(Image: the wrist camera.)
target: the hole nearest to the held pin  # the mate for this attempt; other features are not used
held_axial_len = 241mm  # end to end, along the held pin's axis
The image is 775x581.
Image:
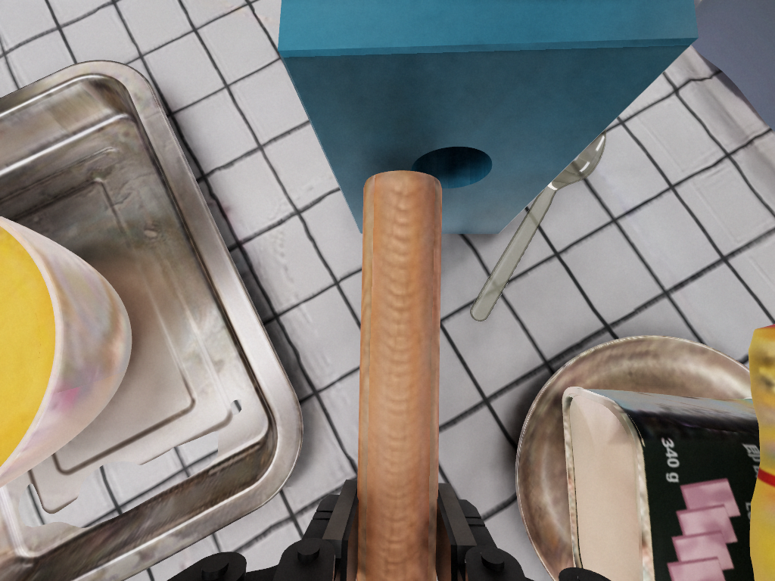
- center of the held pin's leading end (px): [402, 183]
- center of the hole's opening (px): [450, 170]
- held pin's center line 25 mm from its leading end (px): [400, 259]
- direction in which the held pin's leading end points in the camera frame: [0.02, -1.00, -0.01]
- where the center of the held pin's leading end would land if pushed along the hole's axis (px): [402, 167]
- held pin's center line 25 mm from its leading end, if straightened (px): [401, 257]

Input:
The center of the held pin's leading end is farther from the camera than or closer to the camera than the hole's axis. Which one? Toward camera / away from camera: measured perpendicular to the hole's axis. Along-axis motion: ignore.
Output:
closer

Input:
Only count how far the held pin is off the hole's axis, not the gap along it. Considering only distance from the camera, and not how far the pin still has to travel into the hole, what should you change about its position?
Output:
Move it farther from the camera

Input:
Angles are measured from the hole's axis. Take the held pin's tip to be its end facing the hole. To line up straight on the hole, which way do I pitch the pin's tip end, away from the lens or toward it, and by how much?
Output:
Away from the lens, 8°

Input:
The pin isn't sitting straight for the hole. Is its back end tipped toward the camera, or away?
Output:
Away

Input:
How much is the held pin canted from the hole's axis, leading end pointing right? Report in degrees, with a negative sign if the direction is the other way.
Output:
1

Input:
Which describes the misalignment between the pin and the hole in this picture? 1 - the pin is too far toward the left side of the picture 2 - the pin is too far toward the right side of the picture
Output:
1

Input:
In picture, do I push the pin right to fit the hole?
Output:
Yes
